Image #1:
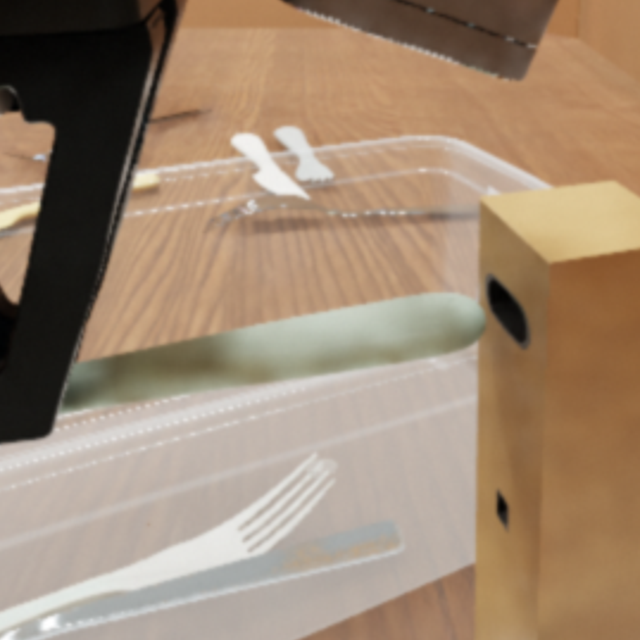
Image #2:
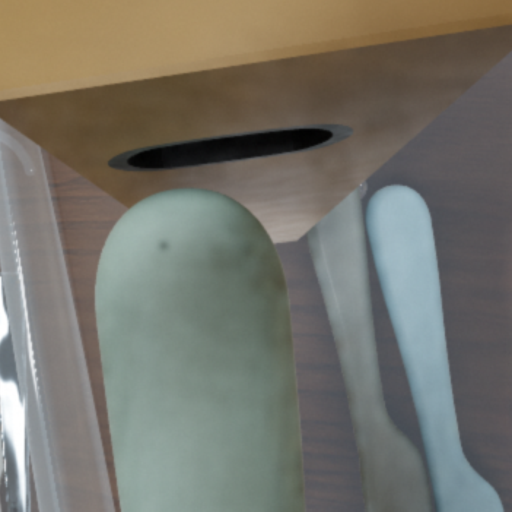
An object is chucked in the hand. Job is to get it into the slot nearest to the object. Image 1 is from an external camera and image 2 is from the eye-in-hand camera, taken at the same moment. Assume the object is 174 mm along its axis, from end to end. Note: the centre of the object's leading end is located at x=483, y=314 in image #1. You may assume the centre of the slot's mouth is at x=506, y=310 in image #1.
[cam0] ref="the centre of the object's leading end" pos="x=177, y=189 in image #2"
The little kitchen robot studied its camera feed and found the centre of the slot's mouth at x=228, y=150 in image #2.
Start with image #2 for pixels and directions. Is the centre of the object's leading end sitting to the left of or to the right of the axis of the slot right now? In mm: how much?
6.4 mm left
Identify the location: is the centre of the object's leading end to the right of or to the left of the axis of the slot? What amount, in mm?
6.4 mm left
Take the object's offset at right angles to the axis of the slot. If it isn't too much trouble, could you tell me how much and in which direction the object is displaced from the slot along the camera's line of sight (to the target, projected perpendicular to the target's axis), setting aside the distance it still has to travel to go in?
3.9 mm away from the camera
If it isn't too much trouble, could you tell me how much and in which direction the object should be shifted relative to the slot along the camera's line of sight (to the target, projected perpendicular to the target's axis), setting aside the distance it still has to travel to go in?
3.9 mm toward the camera
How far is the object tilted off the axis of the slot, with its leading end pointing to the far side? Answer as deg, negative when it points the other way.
0
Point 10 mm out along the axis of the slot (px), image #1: x=462, y=317
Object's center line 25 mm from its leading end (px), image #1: x=371, y=334
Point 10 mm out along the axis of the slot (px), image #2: x=238, y=237
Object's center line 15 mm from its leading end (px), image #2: x=191, y=316
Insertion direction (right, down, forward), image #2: [-0.10, -0.98, 0.16]
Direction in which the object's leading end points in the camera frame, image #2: [-0.11, -0.98, 0.16]
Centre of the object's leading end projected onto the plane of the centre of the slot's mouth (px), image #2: x=174, y=165
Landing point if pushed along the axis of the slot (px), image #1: x=495, y=312
